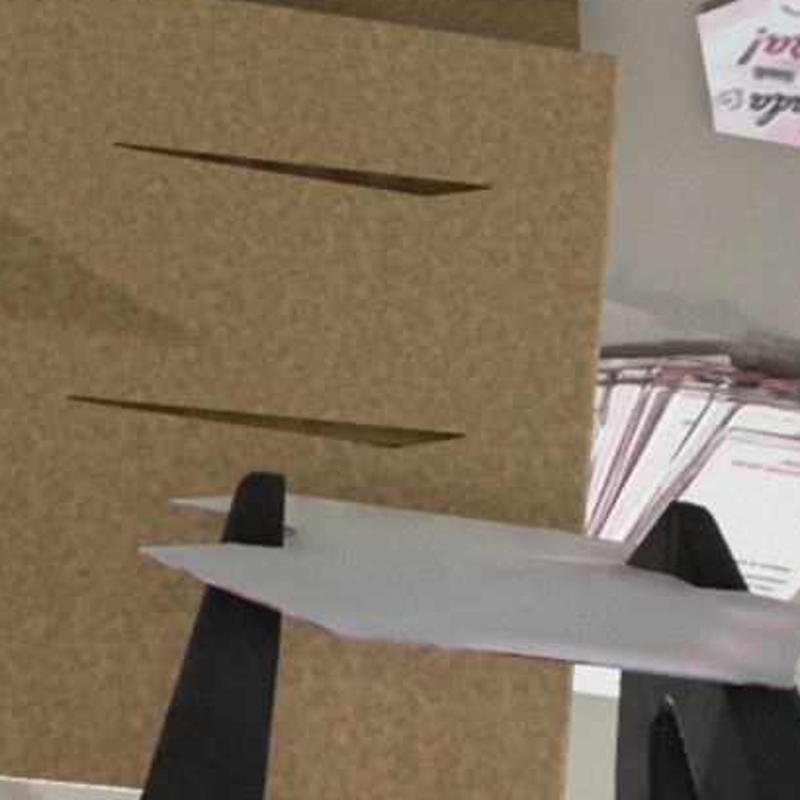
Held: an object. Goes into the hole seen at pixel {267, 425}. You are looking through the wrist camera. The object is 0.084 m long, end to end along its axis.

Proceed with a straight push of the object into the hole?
Not yet. Tilt the object's tail end 9° toward the top of the picture, pivoting on its leading end. Move the object 16.4 mm to the left and 10.8 mm toward the top of the picture. Then slide it straight in.

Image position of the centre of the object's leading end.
(417, 512)

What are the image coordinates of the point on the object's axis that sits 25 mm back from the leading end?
(444, 539)

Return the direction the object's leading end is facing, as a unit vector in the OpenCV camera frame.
[-0.14, 0.14, 0.98]

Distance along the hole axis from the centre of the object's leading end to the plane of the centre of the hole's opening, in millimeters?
Can't tell exactly from nearly end-on: about 8 to 28 mm. A side view would settle it.

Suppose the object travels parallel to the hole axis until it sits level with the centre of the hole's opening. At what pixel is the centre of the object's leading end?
(404, 520)

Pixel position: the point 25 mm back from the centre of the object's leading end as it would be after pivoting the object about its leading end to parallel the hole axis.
(445, 494)

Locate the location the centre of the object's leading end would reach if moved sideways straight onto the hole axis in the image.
(269, 408)
